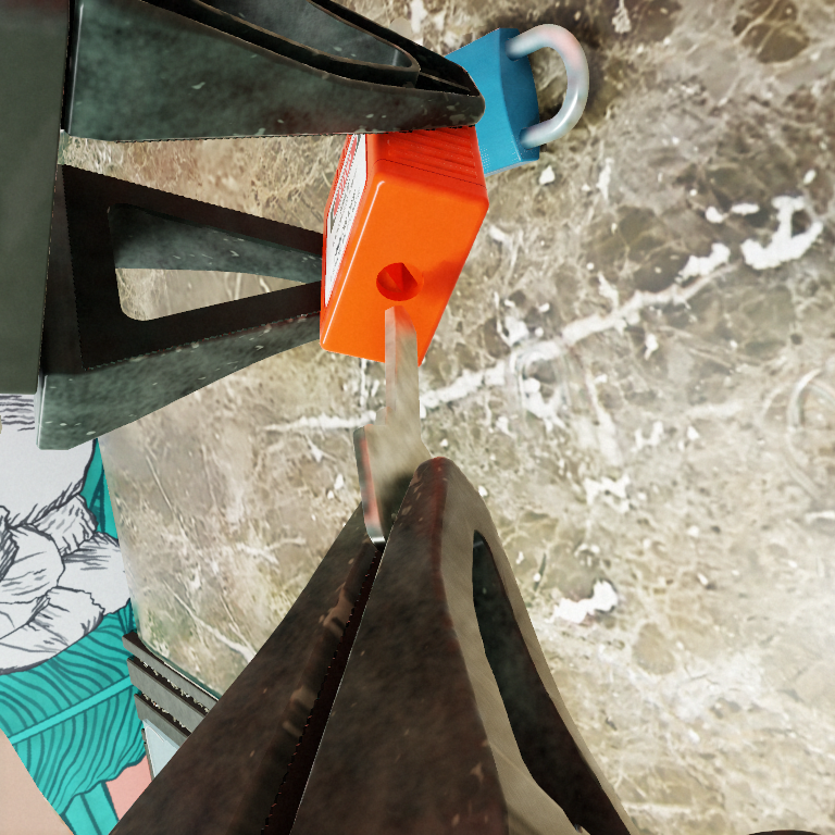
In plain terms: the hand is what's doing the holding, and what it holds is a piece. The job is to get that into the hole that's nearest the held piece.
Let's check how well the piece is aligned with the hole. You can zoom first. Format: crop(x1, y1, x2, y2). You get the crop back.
crop(300, 190, 550, 440)
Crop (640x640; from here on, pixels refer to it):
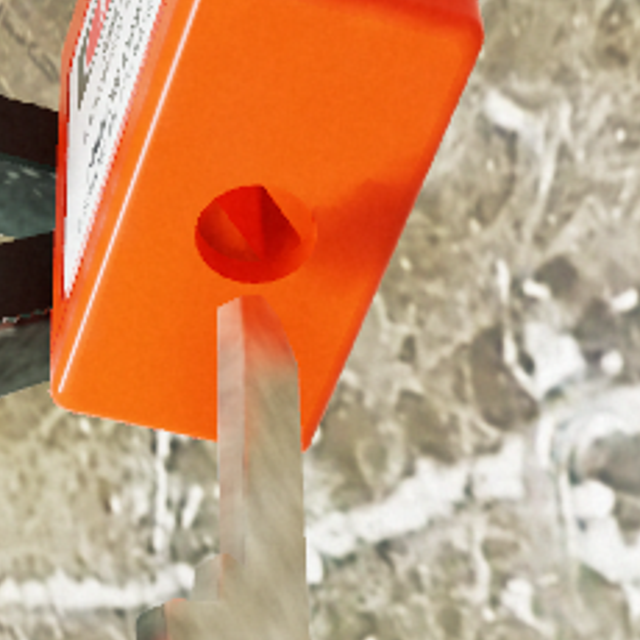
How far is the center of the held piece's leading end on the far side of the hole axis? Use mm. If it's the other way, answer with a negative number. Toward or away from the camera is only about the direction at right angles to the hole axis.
2.9
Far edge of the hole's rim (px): (258, 283)
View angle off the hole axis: 37°
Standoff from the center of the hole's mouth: 4.8 mm
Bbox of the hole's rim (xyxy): [194, 184, 316, 283]
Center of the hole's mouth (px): (255, 234)
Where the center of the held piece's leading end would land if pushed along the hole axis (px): (254, 268)
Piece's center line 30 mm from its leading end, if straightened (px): (276, 626)
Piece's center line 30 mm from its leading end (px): (264, 624)
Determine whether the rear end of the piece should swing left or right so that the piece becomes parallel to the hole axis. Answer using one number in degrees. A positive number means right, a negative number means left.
1
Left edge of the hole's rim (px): (194, 238)
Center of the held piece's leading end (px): (257, 311)
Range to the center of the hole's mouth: 17.3 cm
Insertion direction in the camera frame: [-0.05, -0.70, 0.71]
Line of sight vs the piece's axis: 38°
